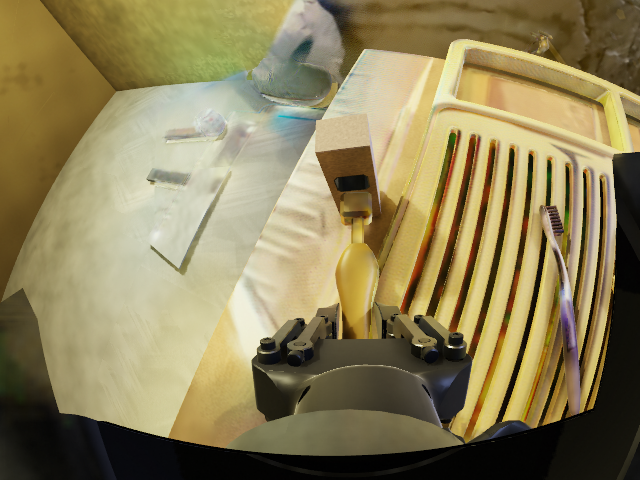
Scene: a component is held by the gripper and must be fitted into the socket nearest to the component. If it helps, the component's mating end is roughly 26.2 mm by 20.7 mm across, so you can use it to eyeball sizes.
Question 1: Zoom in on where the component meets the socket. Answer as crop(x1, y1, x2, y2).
crop(280, 120, 440, 280)
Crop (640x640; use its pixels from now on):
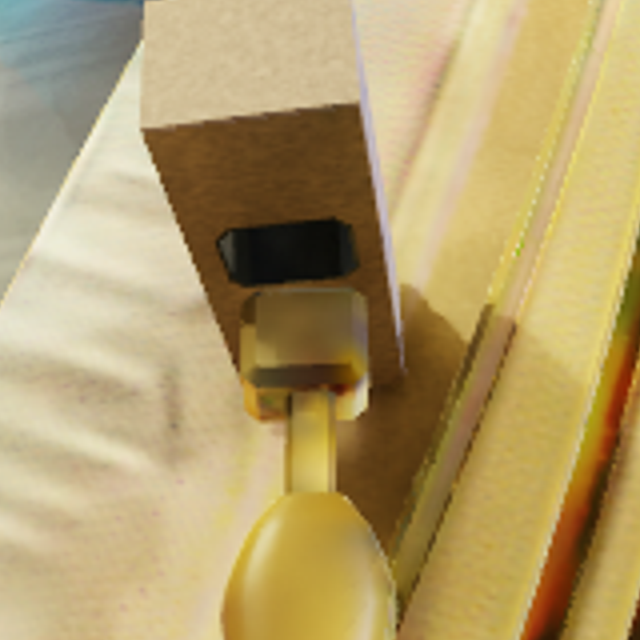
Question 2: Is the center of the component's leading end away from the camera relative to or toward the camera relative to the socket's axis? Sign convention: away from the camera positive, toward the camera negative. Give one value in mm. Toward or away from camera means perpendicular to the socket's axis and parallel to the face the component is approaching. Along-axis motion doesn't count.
6.3
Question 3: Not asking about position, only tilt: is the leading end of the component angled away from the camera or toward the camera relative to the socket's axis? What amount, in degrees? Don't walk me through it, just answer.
2 degrees away
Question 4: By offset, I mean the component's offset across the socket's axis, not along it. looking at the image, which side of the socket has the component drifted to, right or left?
right
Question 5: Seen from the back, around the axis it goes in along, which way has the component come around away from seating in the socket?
Clockwise
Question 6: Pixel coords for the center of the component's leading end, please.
(304, 307)
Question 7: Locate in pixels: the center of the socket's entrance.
(288, 254)
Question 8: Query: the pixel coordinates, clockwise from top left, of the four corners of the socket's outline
(216, 232), (345, 218), (357, 275), (236, 287)
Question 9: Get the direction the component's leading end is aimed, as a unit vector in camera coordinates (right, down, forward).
[0.02, -0.90, 0.45]
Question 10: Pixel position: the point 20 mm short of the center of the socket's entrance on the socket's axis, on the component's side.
(291, 334)
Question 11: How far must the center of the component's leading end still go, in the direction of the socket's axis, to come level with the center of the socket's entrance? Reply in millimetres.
9.7 mm
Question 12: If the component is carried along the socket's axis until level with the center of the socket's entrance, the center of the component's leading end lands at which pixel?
(302, 270)
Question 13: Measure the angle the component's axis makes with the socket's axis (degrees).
2
